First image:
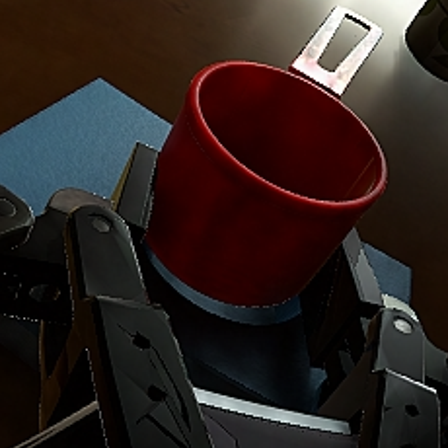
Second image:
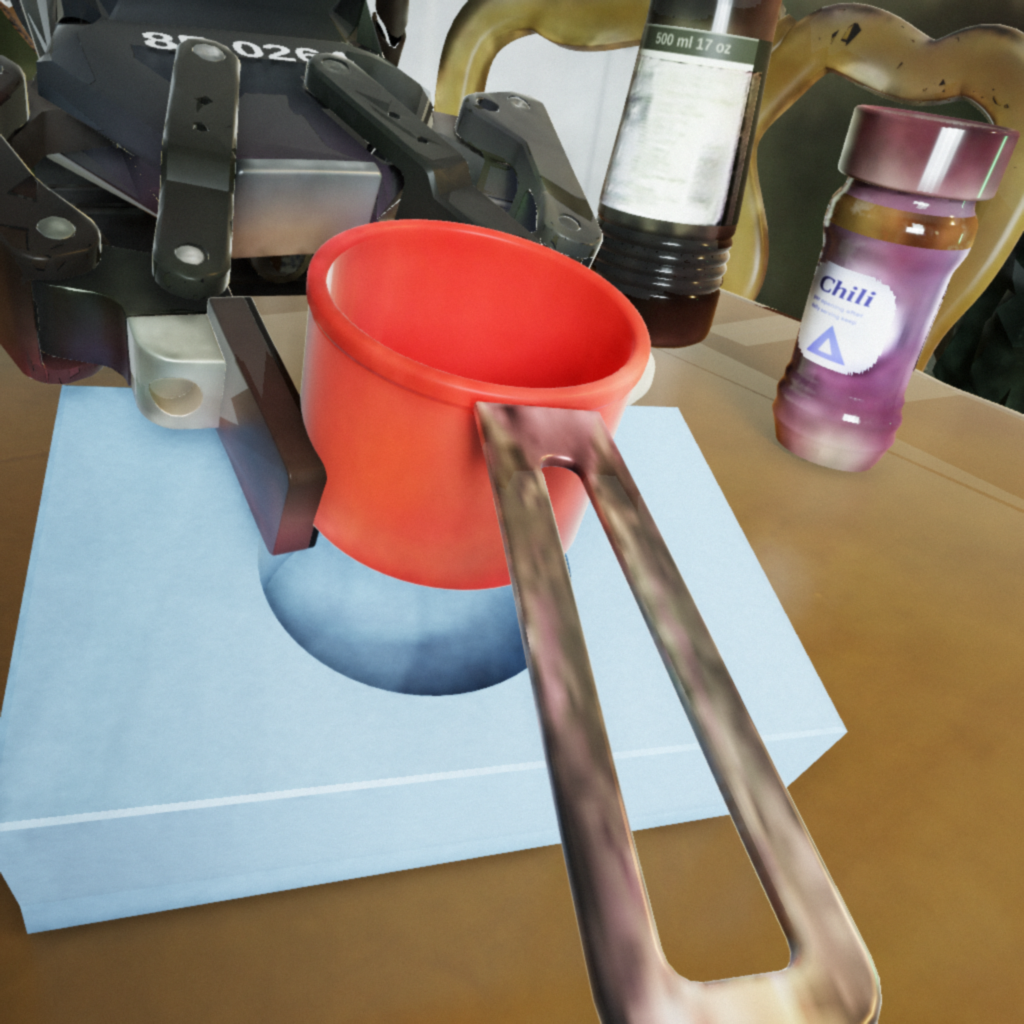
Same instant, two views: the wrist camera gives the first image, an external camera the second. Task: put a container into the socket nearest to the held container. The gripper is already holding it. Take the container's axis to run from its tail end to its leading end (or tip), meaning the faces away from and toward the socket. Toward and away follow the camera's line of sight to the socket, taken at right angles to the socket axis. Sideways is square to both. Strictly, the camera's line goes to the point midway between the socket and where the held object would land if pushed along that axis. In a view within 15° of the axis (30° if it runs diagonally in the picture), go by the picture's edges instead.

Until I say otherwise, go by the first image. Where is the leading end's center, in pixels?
[228, 229]
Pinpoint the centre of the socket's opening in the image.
[229, 245]
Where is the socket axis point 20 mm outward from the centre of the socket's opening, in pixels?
[264, 195]
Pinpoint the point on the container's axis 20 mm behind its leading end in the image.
[262, 177]
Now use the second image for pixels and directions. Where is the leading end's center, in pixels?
[441, 486]
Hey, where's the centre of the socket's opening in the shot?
[421, 556]
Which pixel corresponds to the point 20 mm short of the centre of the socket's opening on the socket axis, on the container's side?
[441, 476]
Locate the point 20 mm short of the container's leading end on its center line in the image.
[463, 389]
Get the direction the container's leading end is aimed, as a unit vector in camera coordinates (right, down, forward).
[-0.23, 0.74, 0.64]
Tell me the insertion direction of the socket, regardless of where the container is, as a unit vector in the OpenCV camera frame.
[-0.24, 0.67, 0.71]
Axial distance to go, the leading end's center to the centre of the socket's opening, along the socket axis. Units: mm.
9.9 mm
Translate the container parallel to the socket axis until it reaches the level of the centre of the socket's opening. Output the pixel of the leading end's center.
[431, 524]
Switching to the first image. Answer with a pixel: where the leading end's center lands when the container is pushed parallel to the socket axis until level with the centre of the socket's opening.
[211, 254]
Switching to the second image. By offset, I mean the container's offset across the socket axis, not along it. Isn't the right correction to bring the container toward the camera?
Yes
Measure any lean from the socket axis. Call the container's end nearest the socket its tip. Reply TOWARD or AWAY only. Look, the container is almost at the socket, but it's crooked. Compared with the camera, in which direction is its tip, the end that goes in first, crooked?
TOWARD
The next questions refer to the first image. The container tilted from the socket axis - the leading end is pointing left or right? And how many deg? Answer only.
1° right
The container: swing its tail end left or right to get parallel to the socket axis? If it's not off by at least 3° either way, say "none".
none
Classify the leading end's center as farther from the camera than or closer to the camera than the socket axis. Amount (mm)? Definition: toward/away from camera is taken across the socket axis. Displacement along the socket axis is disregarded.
7.5 mm closer
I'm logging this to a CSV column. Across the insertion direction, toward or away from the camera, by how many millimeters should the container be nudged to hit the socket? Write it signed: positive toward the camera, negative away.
-7.5
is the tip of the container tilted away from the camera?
yes
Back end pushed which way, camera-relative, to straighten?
Away from the camera.
